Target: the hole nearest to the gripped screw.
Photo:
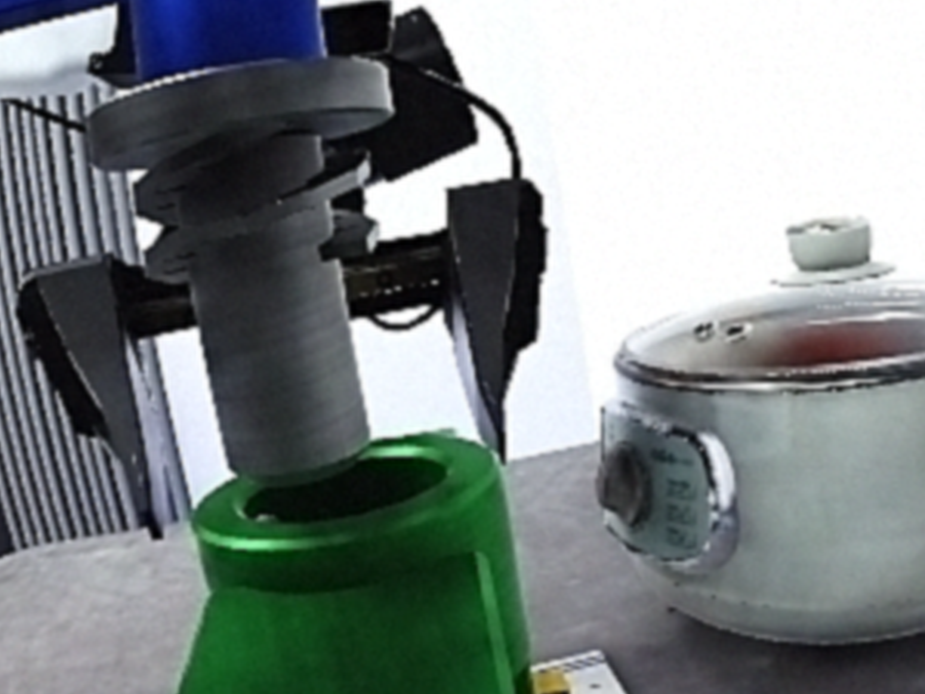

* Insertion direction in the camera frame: [0.16, 0.98, 0.11]

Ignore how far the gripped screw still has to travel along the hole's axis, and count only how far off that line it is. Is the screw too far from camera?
No

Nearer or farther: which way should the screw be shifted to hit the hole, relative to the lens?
Farther
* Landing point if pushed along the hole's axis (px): (315, 522)
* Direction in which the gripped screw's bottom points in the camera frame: [0.15, 0.98, 0.13]
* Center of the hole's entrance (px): (342, 481)

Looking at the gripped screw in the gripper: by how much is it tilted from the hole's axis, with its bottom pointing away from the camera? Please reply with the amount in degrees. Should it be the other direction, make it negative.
+1

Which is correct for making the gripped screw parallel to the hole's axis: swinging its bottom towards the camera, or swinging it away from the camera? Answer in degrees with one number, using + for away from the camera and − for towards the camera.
-1
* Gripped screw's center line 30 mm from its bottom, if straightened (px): (237, 99)
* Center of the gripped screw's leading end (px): (303, 467)
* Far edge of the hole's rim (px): (335, 455)
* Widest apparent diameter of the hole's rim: 212 px
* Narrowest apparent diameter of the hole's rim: 60 px

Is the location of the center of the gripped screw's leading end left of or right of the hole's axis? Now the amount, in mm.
Left, 3.2 mm
